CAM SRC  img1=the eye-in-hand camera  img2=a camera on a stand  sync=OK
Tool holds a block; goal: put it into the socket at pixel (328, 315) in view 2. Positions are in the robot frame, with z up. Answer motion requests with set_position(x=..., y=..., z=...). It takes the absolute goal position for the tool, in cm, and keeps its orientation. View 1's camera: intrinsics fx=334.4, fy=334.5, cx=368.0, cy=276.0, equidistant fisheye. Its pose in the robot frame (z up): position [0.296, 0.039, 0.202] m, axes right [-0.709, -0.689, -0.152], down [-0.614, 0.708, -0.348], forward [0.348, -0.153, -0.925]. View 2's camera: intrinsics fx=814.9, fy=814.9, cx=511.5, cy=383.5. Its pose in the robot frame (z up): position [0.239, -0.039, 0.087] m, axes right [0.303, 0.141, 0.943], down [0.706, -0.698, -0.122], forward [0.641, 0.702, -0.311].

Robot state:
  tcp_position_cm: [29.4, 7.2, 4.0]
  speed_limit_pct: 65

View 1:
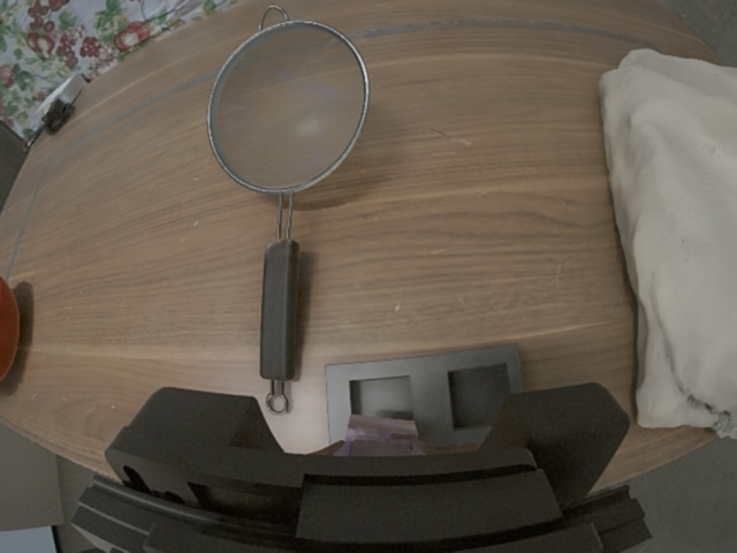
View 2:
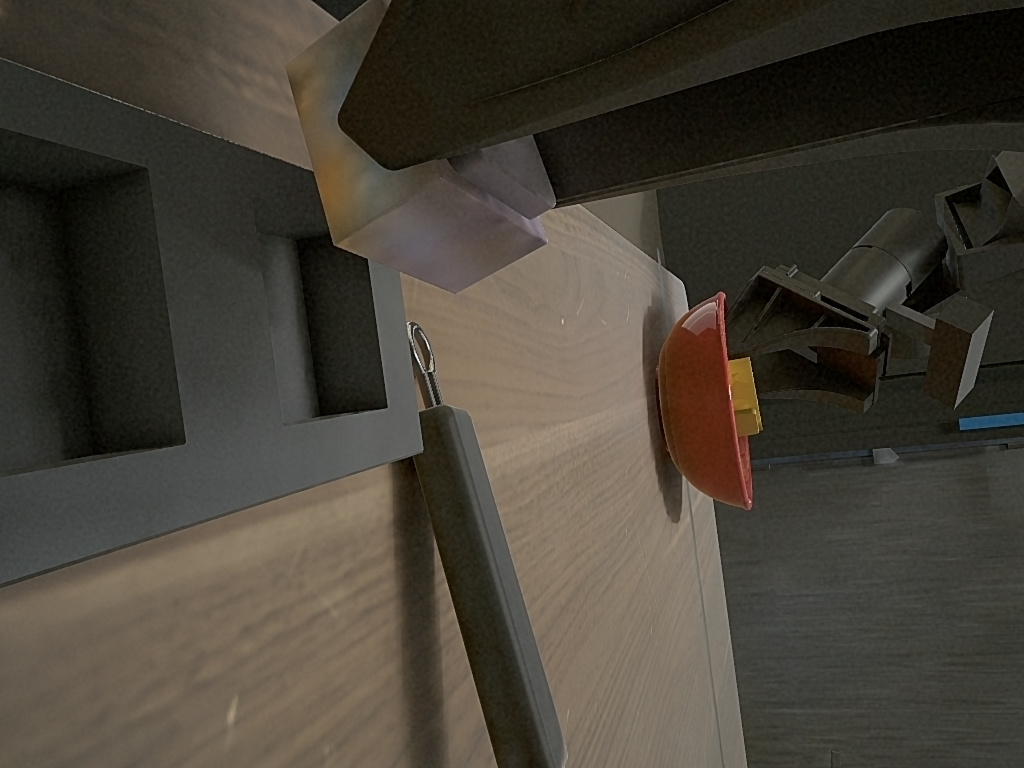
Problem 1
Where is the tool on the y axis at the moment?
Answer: 7.2
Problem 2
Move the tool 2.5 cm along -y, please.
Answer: set_position(x=29.4, y=4.7, z=4.0)
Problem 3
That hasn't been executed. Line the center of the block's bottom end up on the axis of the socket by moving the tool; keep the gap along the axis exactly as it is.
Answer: set_position(x=30.7, y=5.8, z=4.0)
